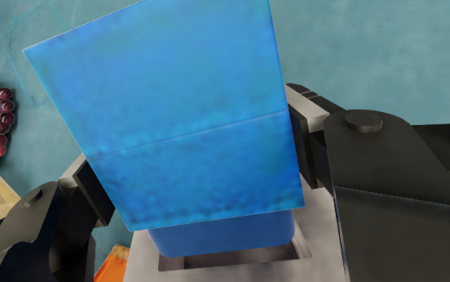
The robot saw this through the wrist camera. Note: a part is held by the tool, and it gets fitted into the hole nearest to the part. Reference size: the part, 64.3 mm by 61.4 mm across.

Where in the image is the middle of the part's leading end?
(214, 187)
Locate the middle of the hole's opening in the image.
(218, 192)
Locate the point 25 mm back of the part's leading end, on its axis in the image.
(201, 151)
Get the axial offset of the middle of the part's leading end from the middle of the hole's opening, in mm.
6
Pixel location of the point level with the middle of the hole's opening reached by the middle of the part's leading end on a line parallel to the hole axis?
(217, 194)
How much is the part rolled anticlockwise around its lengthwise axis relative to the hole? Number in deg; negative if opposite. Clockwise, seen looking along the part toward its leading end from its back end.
0
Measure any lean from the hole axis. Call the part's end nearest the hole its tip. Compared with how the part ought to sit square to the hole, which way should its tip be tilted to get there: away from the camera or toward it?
Away from the camera
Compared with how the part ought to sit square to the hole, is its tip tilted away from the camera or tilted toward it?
Toward it
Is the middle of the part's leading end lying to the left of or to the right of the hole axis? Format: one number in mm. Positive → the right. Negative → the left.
-1
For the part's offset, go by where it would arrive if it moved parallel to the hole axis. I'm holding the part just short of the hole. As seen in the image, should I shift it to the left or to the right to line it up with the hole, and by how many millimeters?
To the right, 1 mm
